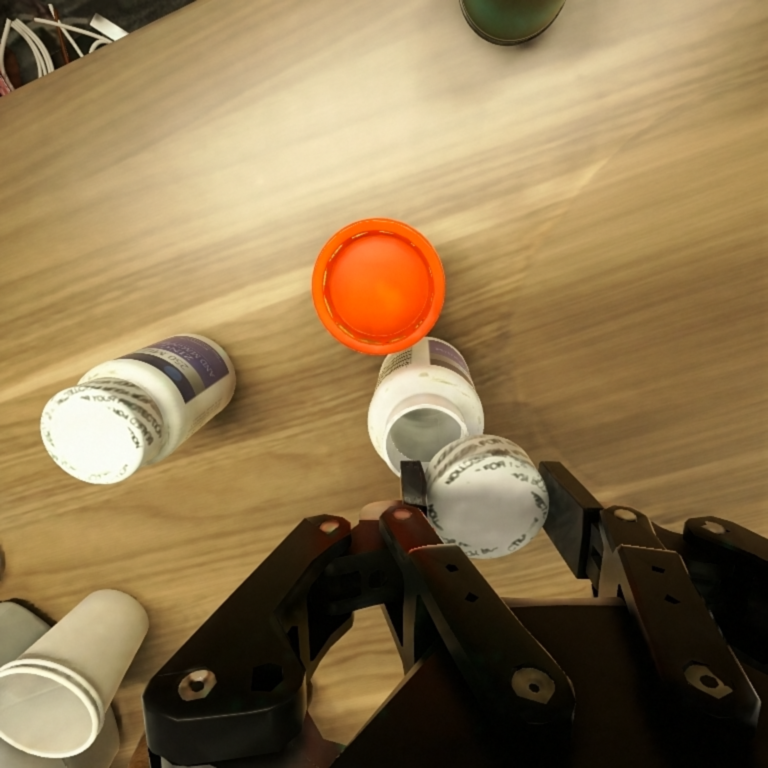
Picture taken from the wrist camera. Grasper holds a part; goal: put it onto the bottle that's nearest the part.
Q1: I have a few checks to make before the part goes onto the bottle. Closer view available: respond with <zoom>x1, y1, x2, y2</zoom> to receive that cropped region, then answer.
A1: <zoom>310, 330, 630, 650</zoom>
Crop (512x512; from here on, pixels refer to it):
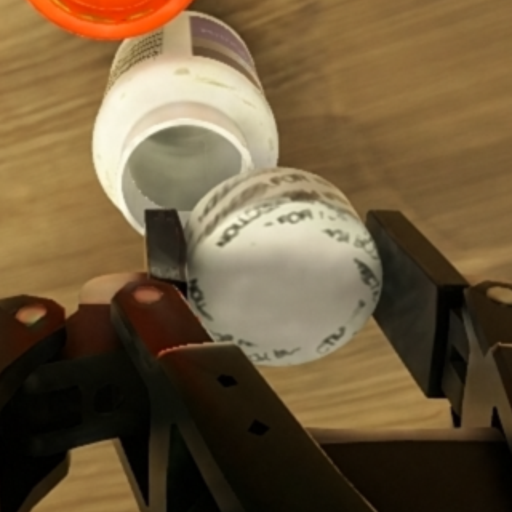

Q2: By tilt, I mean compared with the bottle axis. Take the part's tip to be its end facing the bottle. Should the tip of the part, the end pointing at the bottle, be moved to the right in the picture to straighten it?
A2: Yes

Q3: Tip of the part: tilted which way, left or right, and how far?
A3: 3.3° to the left

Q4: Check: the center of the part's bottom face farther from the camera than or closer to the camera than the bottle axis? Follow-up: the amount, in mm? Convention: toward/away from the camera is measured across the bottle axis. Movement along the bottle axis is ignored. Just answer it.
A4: 14.8 mm farther

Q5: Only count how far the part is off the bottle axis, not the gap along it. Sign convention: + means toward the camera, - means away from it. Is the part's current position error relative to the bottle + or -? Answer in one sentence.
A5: The error is -.

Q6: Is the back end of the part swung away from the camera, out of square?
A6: Yes
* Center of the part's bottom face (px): [269, 243]
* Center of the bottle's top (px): [185, 186]
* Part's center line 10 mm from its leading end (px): [278, 269]
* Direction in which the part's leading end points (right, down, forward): [0.00, -0.35, 0.94]
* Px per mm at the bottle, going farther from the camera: 4.2
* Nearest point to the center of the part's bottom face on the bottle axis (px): [185, 191]
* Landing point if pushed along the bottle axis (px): [267, 236]
